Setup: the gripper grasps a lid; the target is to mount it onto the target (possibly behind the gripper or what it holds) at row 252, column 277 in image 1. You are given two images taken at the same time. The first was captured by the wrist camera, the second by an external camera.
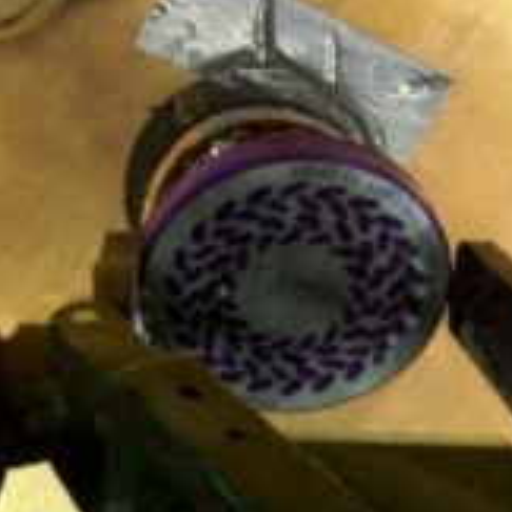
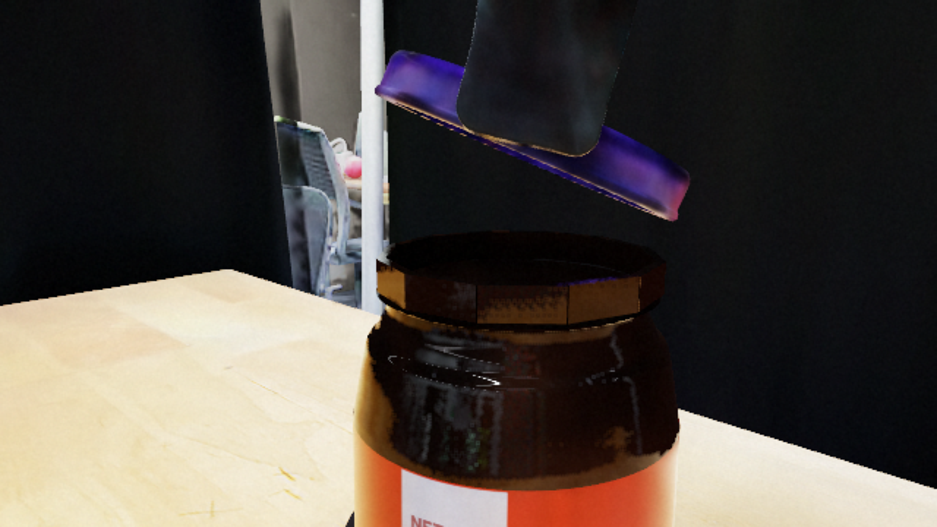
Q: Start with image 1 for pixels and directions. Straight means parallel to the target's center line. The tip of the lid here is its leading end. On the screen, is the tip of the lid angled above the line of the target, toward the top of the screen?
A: Yes

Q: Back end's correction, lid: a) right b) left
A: b
